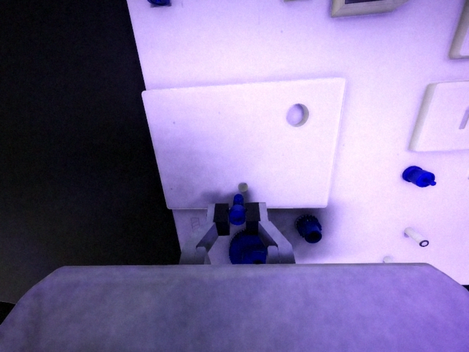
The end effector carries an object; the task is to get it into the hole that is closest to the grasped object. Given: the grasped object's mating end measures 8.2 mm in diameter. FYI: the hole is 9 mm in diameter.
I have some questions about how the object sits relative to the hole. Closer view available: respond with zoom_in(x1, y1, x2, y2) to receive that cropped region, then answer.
zoom_in(190, 160, 290, 260)
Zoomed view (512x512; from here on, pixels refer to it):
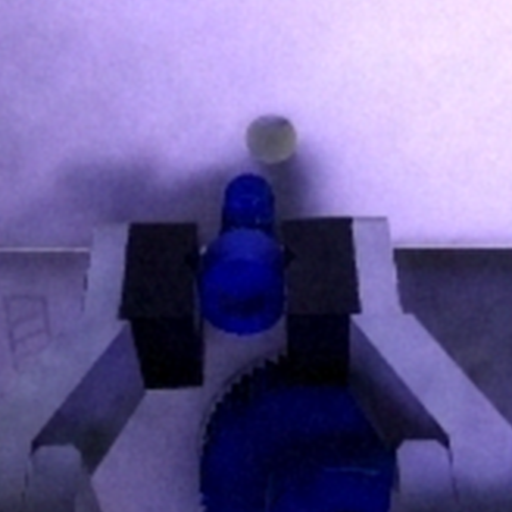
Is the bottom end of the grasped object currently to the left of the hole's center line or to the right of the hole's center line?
Left
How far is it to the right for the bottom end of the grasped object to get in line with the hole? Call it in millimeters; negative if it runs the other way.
2.9
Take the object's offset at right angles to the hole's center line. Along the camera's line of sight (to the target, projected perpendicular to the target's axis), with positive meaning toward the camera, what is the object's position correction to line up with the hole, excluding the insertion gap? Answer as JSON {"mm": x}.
{"mm": 5.1}
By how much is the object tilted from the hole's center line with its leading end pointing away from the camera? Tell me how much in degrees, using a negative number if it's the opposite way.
0
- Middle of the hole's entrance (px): [271, 139]
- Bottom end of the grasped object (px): [249, 195]
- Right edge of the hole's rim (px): [297, 141]
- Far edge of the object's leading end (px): [247, 217]
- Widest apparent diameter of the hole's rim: 51 px
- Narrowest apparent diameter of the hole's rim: 46 px
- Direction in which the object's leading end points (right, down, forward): [0.05, -0.39, 0.92]
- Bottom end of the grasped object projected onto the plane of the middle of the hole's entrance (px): [252, 163]
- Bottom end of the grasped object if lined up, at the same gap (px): [269, 170]
